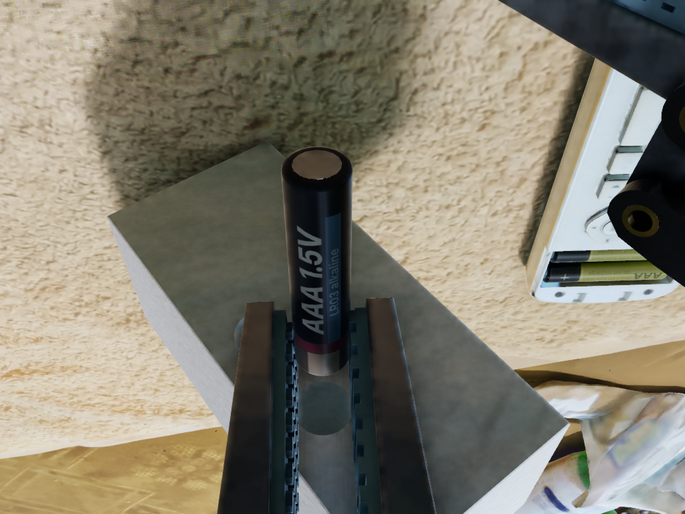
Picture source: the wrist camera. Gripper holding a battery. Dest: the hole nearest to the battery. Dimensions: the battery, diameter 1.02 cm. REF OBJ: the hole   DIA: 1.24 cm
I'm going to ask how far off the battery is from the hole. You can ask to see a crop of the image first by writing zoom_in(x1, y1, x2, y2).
zoom_in(190, 180, 520, 510)
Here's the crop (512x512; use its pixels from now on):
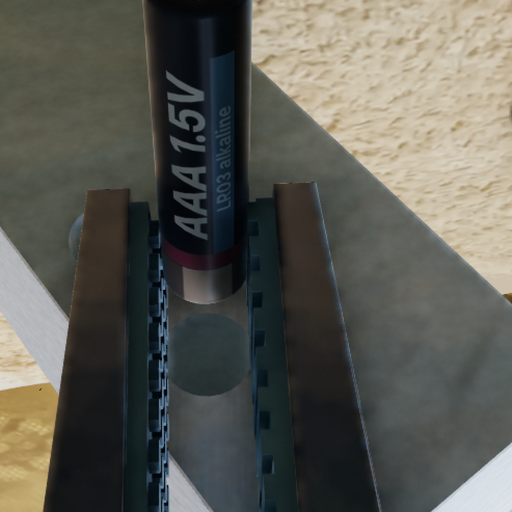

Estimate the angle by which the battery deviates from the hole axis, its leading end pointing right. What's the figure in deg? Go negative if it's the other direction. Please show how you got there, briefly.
Leading end at (205, 277)
30 mm back along its center line: (200, 92)
If it were straight, that would be at (199, 116)
The difference has a component of 1.9 px right
At about 9.97 px/mm, that's 1.9 / 9.97 = 0.2 mm
Its tail end leans asin(0.2 / 30) = 0° that way
Final answer: 0

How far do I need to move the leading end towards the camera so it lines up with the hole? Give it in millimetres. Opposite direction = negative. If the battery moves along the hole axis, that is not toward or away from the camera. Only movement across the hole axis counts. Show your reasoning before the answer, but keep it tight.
Leading end at (205, 277), hole at (207, 353)
Gap along the axis ≈ 19.3 mm
Pushed straight in, it lands at (208, 353)
Its miss has a component of 0.3 px away from the camera
Scale that way ≈ 6.69 px/mm
Offset = 0.3 / 6.69 = 0.0 mm
Final answer: 0.0

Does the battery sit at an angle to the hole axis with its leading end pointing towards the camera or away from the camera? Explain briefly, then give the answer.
If it were straight, the battery would be seen about 32° from end-on
It's seen about 38° from end-on
Its tail end leans 38 - 32 = 6° away from the camera, so its leading end points towards the camera
Final answer: towards
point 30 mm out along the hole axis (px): (202, 227)
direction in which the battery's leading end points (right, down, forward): [0.00, 0.73, 0.68]
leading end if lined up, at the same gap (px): (204, 277)
